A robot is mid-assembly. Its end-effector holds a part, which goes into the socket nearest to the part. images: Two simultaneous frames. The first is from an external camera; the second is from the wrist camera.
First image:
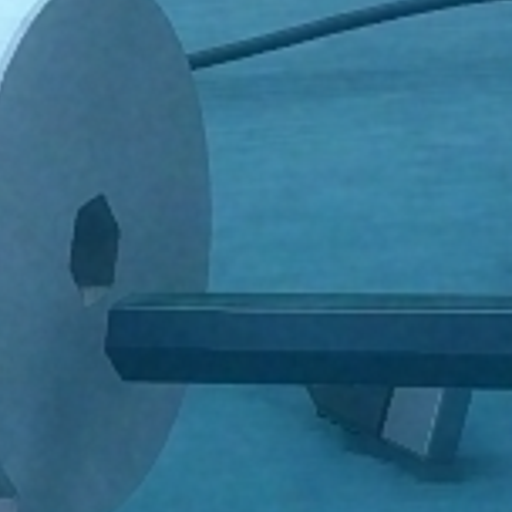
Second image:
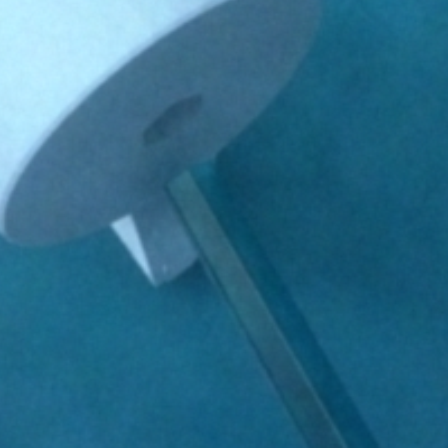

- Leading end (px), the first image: [127, 336]

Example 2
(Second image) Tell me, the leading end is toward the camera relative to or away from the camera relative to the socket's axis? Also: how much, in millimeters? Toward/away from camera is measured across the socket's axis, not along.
8 mm away

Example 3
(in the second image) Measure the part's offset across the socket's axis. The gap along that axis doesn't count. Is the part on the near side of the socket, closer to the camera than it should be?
No
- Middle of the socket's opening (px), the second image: [173, 120]
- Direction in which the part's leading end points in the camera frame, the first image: [-0.83, 0.00, 0.56]
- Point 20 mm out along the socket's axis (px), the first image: [292, 262]
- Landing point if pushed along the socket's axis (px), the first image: [75, 332]
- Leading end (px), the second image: [187, 177]

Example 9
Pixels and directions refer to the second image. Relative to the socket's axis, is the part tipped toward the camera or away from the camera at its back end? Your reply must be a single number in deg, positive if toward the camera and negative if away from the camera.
3.3
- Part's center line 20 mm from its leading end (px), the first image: [314, 339]
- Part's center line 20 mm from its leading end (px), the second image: [260, 305]
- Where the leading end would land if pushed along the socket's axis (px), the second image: [165, 148]
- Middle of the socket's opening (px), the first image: [94, 249]

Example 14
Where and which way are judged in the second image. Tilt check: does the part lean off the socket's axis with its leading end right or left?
Right

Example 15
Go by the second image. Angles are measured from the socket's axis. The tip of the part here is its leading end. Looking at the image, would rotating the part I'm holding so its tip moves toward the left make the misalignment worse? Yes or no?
No

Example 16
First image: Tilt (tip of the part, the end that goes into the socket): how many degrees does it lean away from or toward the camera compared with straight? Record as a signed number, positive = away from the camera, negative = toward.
7.5°
